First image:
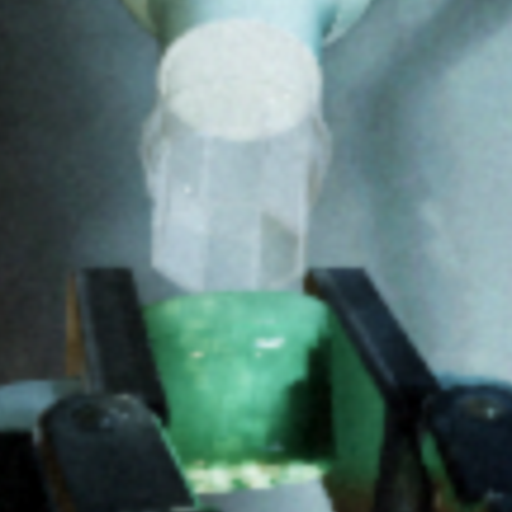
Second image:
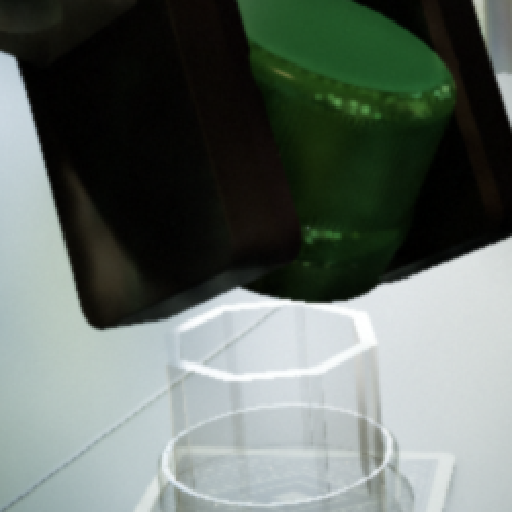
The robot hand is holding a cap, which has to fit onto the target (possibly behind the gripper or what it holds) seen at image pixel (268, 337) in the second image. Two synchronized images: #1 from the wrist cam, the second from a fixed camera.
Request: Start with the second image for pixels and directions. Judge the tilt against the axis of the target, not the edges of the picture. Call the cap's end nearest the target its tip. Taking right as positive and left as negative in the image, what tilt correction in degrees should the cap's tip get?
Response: 23°

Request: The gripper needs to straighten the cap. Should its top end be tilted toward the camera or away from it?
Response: away

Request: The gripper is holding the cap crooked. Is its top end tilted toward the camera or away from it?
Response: toward

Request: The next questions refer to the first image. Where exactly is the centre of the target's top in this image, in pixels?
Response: (229, 250)

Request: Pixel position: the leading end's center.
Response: (222, 317)

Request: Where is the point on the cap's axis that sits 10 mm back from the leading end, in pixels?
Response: (228, 398)

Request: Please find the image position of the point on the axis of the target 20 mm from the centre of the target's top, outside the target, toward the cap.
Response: (220, 379)

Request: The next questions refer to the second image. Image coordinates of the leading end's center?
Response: (255, 226)

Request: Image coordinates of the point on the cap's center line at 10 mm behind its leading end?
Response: (291, 131)

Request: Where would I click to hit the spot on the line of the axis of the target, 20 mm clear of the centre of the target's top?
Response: (252, 130)

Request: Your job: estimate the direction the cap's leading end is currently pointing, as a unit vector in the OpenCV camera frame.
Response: [-0.34, 0.83, 0.44]

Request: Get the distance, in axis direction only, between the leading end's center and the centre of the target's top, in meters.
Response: 0.0110

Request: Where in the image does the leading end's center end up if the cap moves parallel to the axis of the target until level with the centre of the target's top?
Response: (264, 338)

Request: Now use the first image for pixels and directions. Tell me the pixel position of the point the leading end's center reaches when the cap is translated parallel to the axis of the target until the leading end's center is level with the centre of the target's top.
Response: (227, 248)

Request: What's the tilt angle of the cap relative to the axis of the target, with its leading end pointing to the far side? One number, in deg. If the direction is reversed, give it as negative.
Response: -24
